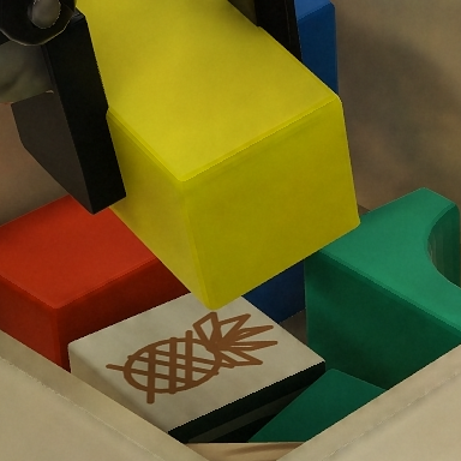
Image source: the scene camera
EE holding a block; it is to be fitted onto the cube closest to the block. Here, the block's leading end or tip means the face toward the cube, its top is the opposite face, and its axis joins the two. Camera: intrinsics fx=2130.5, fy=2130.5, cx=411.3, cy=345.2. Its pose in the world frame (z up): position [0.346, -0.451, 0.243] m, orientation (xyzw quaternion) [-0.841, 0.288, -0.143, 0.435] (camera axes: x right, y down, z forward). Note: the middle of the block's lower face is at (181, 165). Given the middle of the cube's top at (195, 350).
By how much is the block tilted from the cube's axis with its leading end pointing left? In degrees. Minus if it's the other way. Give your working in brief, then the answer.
Leading end at (181, 165)
20 mm back along its center line: (164, 73)
If it were straight, that would be at (172, 54)
The difference has a component of 9.9 px left
At about 6.49 px/mm, that's 9.9 / 6.49 = 1.5 mm
Its top leans asin(1.5 / 20) = 4° that way, so its leading end points right
Final answer: -4

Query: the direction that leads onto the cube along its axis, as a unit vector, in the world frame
[0.00, 0.00, -1.00]

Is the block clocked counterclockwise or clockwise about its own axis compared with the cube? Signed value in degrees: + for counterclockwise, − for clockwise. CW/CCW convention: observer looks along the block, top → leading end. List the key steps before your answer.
Across its leading end, its midline runs from (106, 207) to (255, 124)
Matched to the cube, that would run from (106, 208) to (255, 123)
So it's rolled about 0°
Final answer: 0

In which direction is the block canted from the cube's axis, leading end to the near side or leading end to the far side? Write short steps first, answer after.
If it were straight, the block would be seen about 60° from end-on
It's seen about 46° from end-on
Its top leans 60 - 46 = 14° to the near side, so its leading end points to the far side
Final answer: Far side

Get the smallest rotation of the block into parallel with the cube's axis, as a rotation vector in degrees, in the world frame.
[-10, 11, 0]

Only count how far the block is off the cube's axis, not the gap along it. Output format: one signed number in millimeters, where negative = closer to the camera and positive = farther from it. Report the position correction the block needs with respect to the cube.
-18.1

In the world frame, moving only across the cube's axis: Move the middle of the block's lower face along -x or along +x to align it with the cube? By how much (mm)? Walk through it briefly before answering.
Move right ≈ -0.3 mm, along [0.87, -0.50, 0.00]
Move to the far side ≈ -18.1 mm, along [0.50, 0.87, 0.00]
x: -0.3 × 0.87 + -18.1 × 0.5 = -9.3 mm
Final answer: 9.3 mm -x
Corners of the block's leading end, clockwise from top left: (10, 109), (156, 32), (364, 224), (211, 315)
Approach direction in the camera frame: [0.01, 0.81, 0.58]
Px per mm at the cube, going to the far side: 3.6
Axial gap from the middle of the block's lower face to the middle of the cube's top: 23.8 mm
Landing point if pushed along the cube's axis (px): (192, 288)
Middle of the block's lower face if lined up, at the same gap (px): (184, 224)
